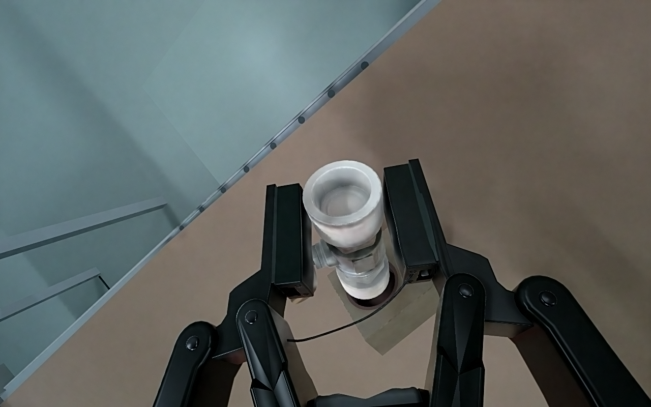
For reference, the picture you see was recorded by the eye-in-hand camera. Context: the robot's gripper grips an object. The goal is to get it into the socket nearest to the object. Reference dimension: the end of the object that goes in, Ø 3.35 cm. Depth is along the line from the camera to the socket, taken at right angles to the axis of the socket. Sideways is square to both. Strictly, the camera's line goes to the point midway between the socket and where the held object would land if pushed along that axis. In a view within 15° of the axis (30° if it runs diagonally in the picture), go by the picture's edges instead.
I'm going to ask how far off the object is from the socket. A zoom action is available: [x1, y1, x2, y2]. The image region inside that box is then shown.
[210, 120, 460, 370]
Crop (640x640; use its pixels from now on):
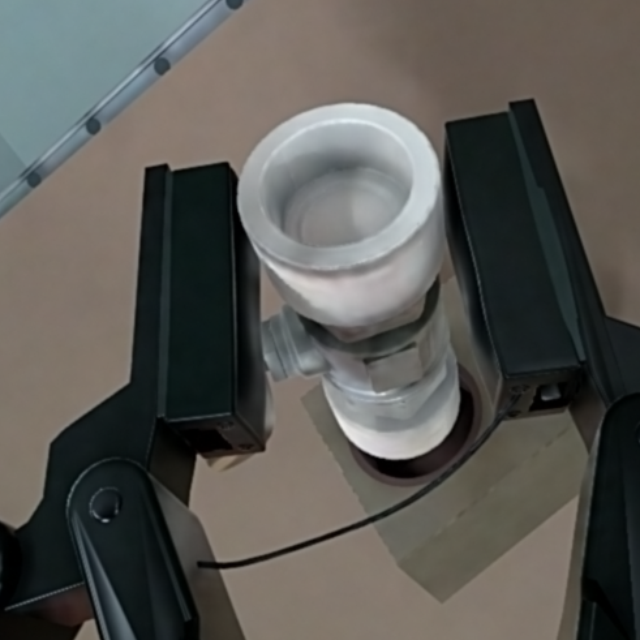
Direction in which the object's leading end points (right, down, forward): [0.20, 0.55, 0.81]
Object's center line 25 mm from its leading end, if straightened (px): (356, 349)
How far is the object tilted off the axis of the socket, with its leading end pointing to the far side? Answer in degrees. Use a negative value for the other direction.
17
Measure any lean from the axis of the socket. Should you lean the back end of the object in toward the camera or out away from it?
away
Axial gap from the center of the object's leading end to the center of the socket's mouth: 12.4 mm
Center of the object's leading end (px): (395, 396)
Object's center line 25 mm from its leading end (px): (385, 360)
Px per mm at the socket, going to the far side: 3.1
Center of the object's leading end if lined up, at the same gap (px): (394, 395)
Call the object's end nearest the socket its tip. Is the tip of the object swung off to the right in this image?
No.
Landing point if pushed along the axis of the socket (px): (413, 417)
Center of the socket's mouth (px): (412, 416)
